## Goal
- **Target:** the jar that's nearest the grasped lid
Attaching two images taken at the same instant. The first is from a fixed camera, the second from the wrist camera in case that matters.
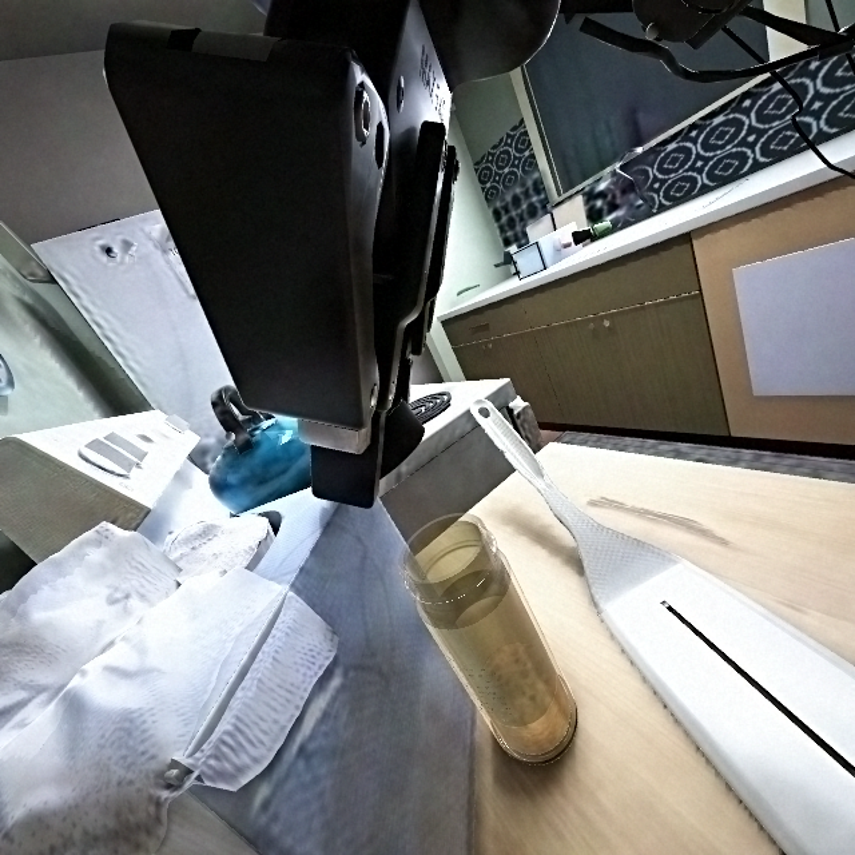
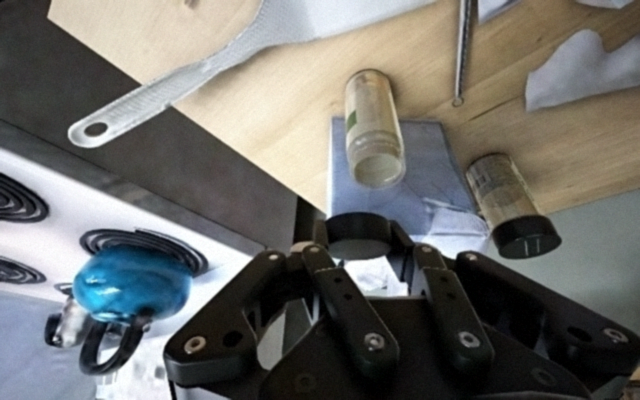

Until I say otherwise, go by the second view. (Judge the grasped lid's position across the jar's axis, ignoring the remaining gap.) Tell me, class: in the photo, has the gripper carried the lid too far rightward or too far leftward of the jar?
It has carried it too far leftward.
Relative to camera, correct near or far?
Near
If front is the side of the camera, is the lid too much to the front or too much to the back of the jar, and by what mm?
Too much to the back, 8 mm.
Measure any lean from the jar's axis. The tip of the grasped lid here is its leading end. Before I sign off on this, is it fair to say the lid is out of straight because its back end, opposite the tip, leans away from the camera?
Yes
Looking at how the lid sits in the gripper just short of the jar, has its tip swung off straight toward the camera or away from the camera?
Its tip has swung 8.3° toward the camera.
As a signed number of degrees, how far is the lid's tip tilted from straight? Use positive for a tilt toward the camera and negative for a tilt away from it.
+8.3°
